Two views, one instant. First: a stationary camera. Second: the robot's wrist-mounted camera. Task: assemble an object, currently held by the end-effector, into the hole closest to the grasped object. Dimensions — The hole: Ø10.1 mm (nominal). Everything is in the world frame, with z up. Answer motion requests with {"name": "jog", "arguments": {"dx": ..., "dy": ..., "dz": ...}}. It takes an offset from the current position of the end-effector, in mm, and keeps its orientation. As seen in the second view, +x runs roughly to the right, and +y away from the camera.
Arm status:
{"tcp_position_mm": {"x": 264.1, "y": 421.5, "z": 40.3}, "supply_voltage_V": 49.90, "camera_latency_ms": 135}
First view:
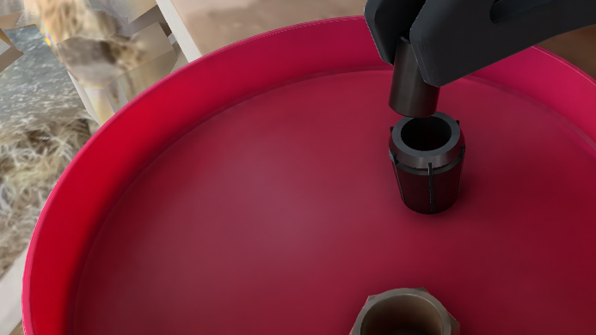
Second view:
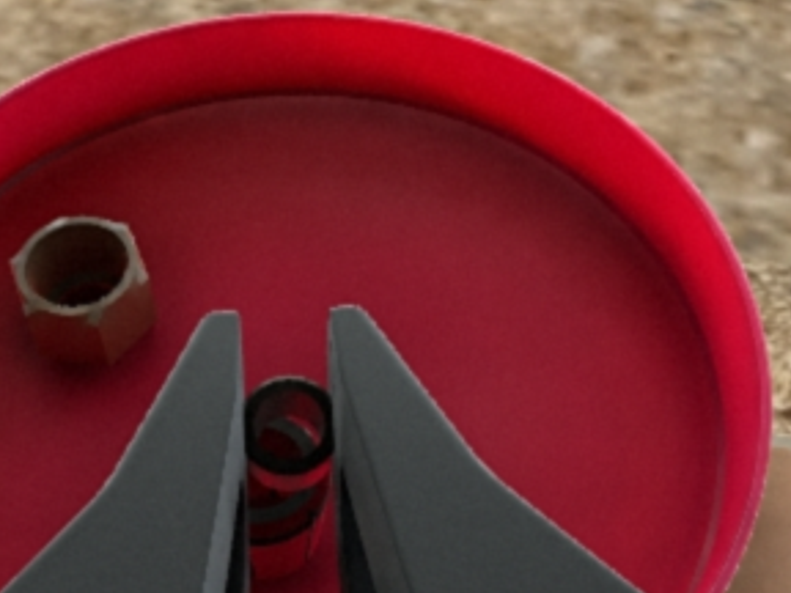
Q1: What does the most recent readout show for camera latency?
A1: 135 ms

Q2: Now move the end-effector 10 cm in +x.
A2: {"name": "jog", "arguments": {"dx": 100.0, "dy": 0.0, "dz": 0.0}}
